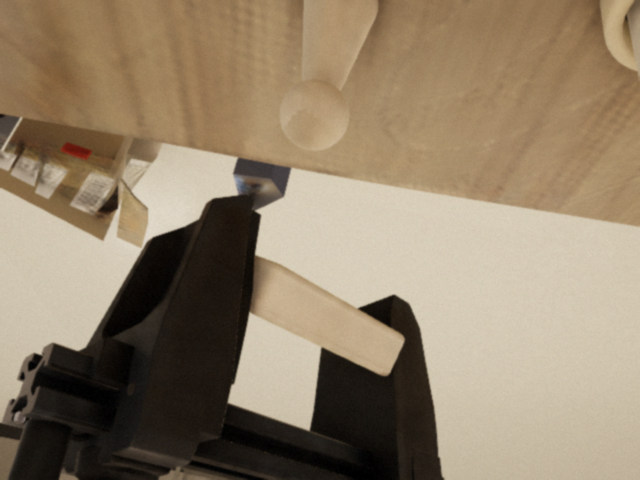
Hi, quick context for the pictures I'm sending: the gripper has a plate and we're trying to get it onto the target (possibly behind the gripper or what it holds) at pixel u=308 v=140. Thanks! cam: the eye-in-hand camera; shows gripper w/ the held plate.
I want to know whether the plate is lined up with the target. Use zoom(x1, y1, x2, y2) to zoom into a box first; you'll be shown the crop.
zoom(120, 40, 510, 430)
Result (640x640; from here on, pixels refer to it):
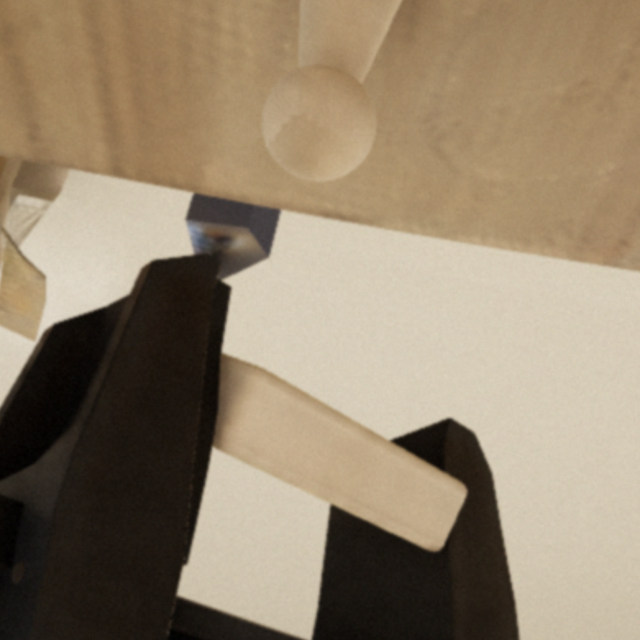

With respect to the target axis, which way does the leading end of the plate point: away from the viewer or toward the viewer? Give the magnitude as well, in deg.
toward, 23°

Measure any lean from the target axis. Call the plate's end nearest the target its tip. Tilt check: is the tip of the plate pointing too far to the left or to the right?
right

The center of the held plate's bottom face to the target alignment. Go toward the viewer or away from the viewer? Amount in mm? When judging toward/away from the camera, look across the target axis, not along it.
away, 1.5 mm

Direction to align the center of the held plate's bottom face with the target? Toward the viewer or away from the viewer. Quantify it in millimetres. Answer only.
away, 1.5 mm

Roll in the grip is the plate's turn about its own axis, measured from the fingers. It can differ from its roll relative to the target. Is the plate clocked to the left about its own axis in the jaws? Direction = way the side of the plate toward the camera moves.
no

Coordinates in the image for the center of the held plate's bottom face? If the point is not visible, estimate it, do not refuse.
(277, 393)

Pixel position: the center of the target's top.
(309, 165)

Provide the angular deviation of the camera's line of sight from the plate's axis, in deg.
86°

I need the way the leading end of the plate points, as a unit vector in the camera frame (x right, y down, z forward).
[0.44, -0.89, 0.15]

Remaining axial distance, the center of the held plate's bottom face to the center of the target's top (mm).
44.2 mm

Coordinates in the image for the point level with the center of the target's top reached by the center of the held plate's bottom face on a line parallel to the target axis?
(328, 164)

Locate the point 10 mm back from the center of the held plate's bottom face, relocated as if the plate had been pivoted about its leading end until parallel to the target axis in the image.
(263, 456)
